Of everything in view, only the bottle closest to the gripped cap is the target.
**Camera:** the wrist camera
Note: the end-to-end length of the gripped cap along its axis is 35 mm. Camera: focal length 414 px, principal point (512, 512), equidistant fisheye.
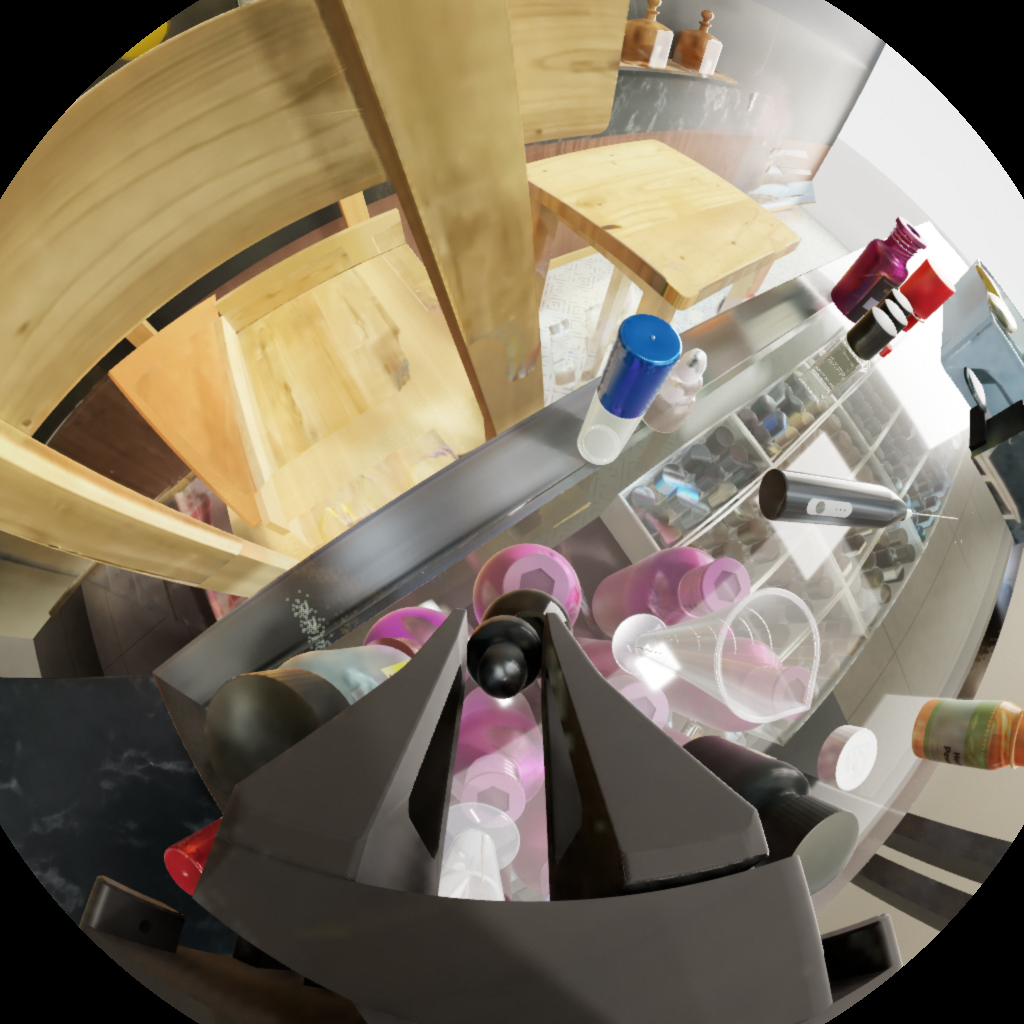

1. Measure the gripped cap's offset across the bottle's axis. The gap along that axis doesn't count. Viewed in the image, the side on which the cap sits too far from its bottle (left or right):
Left

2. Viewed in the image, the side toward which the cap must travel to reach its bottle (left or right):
Right

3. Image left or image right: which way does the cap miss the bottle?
Image left

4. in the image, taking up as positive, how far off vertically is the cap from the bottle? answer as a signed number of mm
-3.9 mm

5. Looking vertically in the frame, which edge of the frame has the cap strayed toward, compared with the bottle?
The bottom edge

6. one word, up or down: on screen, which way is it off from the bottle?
down

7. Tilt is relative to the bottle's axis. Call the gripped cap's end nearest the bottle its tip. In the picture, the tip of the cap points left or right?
right

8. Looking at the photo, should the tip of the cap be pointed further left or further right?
It should be pointed further left.

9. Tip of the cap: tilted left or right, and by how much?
Right by 2°

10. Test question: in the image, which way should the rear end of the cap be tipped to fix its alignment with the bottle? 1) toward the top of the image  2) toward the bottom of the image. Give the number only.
1

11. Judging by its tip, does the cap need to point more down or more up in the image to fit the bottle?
down

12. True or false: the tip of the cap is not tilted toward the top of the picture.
False
